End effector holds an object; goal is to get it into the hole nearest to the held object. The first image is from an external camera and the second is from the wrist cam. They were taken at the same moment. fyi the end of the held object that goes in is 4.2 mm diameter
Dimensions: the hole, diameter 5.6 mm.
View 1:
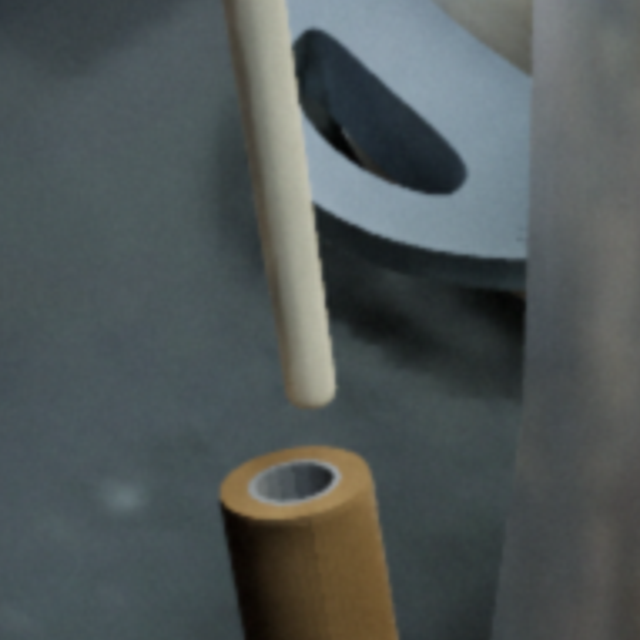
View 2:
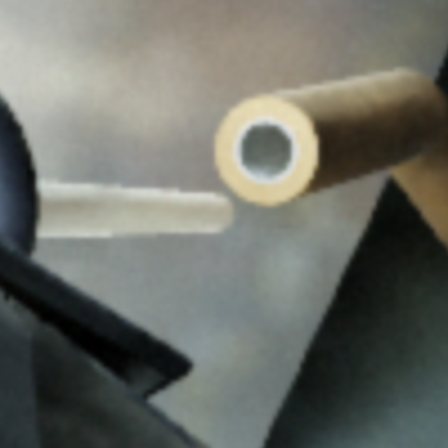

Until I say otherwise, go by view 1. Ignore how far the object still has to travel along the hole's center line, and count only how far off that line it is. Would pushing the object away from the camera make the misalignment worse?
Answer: Yes
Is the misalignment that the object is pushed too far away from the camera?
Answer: Yes
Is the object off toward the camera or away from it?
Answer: away
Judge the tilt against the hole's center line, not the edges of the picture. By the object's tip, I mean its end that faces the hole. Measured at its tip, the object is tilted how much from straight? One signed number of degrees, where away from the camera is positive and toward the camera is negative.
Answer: +6°
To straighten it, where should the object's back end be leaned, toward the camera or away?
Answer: It should be leaned away from the camera.
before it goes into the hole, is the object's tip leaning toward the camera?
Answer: no
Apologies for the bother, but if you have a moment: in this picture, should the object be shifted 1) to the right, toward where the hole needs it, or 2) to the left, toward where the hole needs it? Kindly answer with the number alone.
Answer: 2
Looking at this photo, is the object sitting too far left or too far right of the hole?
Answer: It's sitting too far right.
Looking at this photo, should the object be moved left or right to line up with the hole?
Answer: It should be moved left.
